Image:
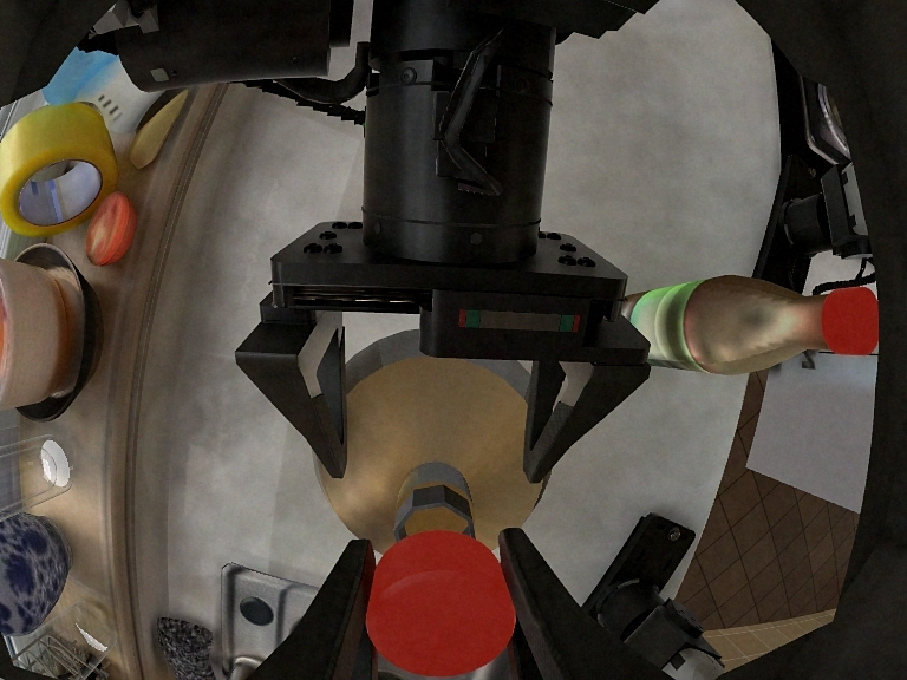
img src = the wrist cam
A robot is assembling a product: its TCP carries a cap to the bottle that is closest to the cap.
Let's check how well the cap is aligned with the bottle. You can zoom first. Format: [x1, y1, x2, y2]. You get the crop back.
[330, 440, 550, 660]
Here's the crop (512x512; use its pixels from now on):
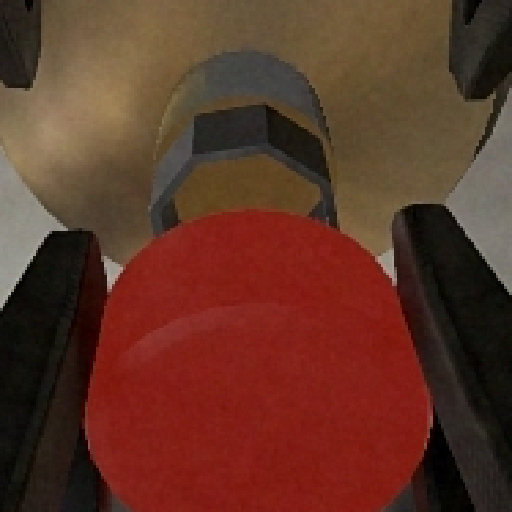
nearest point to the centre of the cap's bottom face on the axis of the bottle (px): (251, 349)
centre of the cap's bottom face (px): (252, 330)
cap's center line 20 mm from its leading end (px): (260, 443)
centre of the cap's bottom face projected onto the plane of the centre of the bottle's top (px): (247, 215)
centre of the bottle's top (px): (246, 231)
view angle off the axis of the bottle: 27°
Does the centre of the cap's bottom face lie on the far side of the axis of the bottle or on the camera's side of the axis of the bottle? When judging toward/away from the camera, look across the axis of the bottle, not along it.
camera's side
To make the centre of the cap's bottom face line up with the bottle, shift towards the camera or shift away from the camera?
away
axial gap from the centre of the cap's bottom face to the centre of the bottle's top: 29 mm
